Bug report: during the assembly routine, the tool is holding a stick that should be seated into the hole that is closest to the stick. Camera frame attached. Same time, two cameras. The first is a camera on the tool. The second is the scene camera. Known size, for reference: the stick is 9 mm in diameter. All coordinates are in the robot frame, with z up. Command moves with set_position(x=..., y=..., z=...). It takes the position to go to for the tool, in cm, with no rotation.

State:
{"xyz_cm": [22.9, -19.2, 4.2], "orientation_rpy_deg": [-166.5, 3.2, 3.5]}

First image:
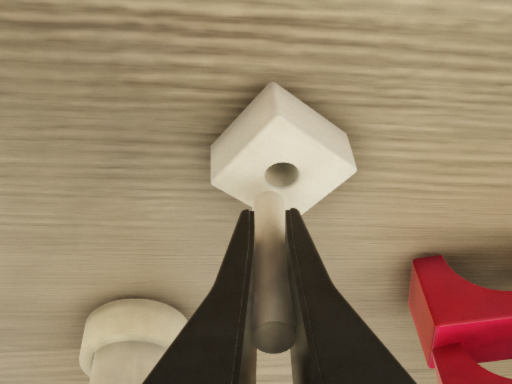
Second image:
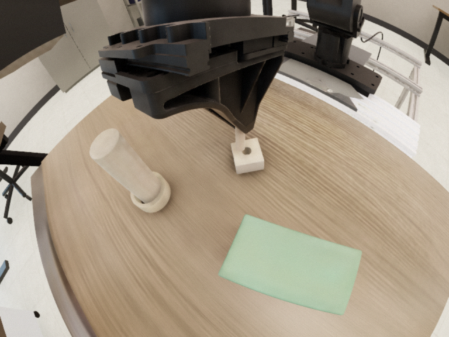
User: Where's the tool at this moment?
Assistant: [22.9, -19.2, 4.2]
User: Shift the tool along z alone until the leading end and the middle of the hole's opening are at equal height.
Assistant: set_position(x=22.9, y=-19.2, z=3.6)
